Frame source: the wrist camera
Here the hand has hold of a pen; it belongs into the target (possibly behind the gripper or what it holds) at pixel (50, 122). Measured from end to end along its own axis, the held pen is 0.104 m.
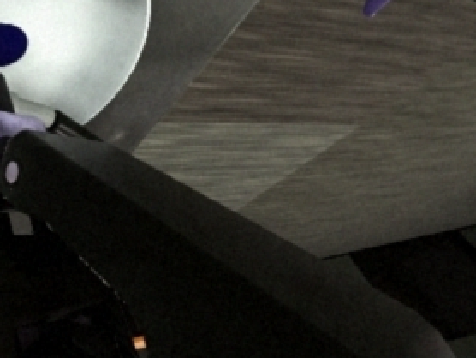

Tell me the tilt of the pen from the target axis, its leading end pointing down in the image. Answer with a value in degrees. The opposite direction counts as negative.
-15
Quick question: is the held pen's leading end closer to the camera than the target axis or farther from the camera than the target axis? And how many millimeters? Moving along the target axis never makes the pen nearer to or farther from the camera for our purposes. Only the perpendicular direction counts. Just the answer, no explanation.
Closer, 6 mm
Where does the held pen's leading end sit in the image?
(47, 116)
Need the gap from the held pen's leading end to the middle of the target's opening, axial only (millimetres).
7 mm
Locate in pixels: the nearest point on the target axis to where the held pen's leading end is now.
(39, 114)
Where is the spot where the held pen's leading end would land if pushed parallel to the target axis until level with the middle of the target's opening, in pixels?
(59, 124)
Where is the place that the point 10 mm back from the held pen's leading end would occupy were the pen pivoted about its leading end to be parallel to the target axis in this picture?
(29, 104)
